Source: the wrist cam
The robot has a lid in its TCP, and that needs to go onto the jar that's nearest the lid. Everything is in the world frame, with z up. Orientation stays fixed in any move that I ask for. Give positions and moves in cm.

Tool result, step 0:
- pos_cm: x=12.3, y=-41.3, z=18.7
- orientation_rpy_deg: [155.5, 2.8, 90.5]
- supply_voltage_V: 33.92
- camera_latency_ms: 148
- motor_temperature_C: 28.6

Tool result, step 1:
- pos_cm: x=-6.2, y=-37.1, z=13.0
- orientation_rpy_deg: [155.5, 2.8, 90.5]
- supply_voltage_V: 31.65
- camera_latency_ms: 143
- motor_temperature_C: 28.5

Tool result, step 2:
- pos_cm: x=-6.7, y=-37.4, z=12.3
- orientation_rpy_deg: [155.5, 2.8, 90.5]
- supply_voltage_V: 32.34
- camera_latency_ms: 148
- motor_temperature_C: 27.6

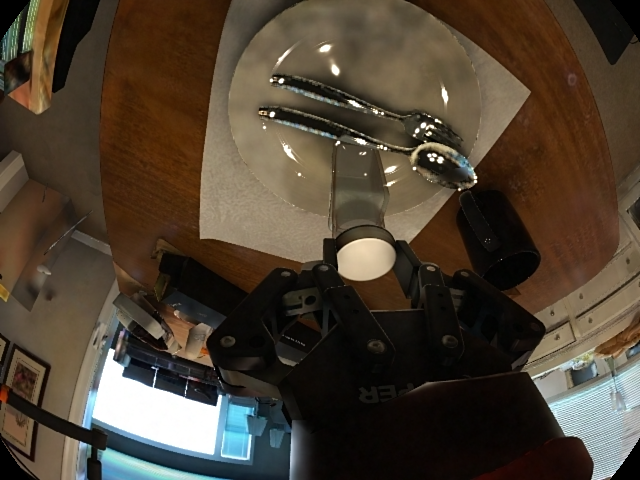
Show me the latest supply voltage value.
32.34 V
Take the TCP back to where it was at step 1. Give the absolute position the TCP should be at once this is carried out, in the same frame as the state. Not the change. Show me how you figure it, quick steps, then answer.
Now at x=-6.7, y=-37.4, z=12.3
Move by x=0.5, y=0.3, z=0.7
x: -6.7 + 0.5 = -6.2
y: -37.4 + 0.3 = -37.1
z: 12.3 + 0.7 = 13.0
=> x=-6.2, y=-37.1, z=13.0
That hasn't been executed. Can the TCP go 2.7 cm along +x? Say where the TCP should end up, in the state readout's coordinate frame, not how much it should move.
x=-4.0, y=-37.4, z=12.3
